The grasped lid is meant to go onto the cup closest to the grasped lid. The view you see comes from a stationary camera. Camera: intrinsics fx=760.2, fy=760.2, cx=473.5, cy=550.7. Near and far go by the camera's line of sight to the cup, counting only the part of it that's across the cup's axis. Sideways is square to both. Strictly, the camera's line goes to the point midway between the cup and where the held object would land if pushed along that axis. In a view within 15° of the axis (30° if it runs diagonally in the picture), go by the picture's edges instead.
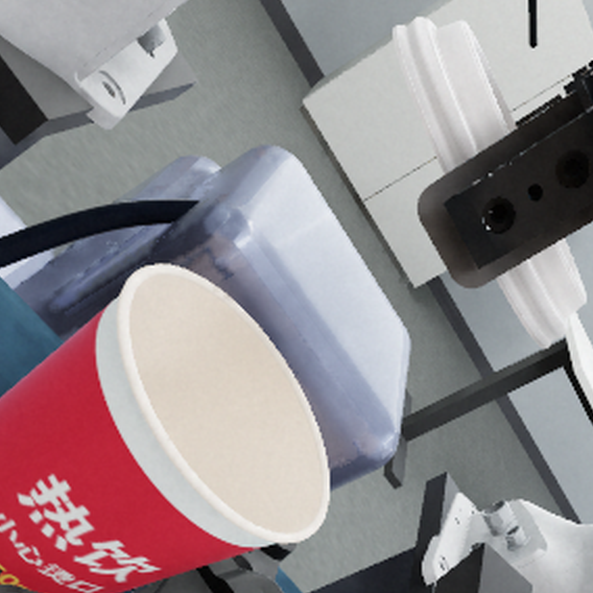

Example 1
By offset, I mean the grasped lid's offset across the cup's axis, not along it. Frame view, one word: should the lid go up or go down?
down
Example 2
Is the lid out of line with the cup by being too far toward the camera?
No
